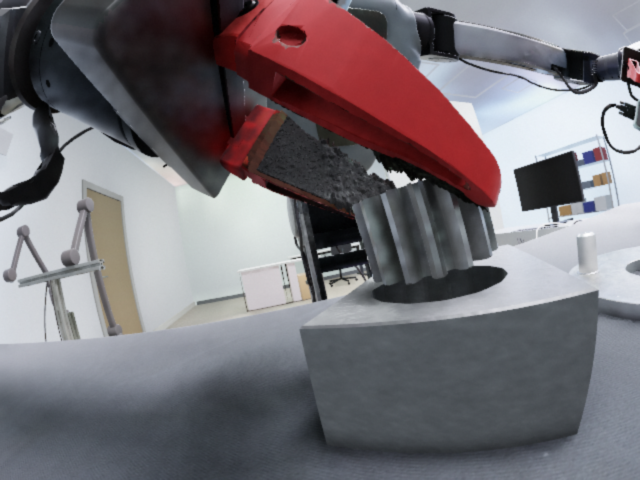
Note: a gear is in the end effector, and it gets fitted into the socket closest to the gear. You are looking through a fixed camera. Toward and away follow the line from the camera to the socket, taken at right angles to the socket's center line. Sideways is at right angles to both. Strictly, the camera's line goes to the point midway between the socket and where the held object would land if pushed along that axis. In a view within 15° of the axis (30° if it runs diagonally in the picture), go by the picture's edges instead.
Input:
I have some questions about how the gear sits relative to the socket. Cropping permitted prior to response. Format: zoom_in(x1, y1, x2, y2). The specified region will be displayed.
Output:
zoom_in(310, 140, 550, 380)
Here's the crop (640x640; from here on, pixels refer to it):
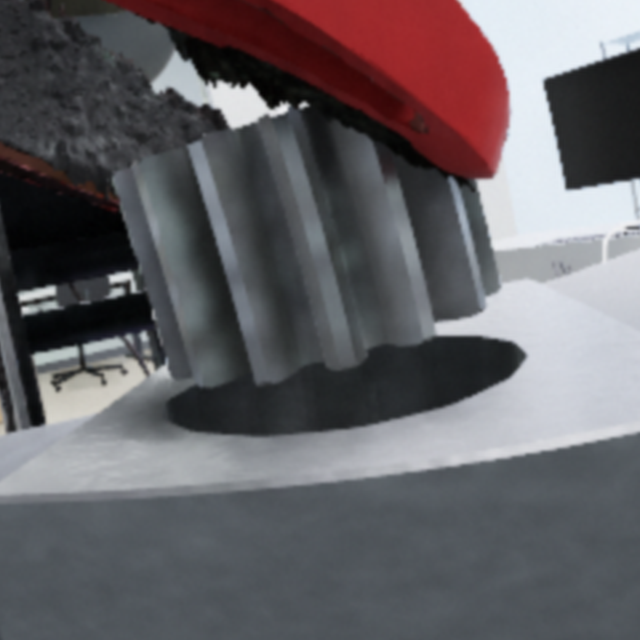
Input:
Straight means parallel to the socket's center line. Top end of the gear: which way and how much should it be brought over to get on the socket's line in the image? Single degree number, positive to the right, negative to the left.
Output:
5°
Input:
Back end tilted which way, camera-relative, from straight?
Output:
Toward the camera.
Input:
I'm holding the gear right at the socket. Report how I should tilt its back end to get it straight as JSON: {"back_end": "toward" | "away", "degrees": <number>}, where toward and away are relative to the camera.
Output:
{"back_end": "away", "degrees": 4}
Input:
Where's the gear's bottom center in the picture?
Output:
x=334, y=326
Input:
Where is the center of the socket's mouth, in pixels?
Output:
x=343, y=377
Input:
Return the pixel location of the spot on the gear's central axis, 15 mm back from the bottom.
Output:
x=302, y=207
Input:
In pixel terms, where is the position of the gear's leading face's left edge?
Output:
x=172, y=367
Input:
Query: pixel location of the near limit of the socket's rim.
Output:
x=350, y=428
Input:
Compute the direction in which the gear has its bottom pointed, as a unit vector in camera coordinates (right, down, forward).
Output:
[0.29, 0.96, 0.01]
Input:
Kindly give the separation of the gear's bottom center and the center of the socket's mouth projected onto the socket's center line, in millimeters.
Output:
7
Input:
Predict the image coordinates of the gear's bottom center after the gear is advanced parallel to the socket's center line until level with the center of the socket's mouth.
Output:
x=342, y=378
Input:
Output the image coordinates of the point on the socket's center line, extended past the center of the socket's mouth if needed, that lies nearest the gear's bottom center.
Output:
x=335, y=325
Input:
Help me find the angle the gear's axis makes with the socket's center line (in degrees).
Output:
6
